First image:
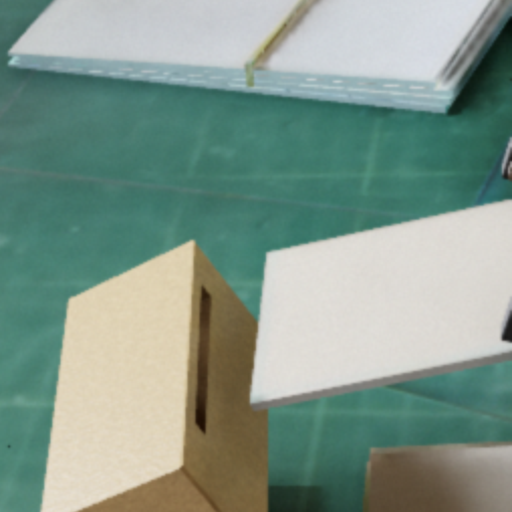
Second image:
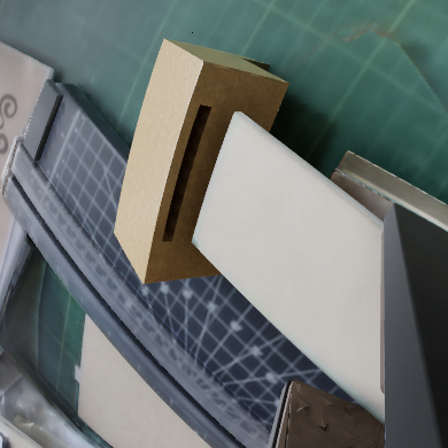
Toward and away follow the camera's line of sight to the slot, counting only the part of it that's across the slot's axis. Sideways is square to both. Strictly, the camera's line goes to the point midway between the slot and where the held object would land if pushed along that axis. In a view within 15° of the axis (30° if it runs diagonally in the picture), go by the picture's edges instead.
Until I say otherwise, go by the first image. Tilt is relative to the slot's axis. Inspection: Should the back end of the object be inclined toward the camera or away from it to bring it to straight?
The back end should be inclined 2° toward the camera.

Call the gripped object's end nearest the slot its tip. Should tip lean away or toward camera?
away

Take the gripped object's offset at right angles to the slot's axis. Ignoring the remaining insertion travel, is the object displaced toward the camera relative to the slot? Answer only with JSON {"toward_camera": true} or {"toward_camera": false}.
{"toward_camera": false}

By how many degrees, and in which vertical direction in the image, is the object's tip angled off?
12° up

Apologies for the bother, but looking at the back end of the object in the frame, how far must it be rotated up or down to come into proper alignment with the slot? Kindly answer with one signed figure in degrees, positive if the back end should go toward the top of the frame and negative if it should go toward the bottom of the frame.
+12°
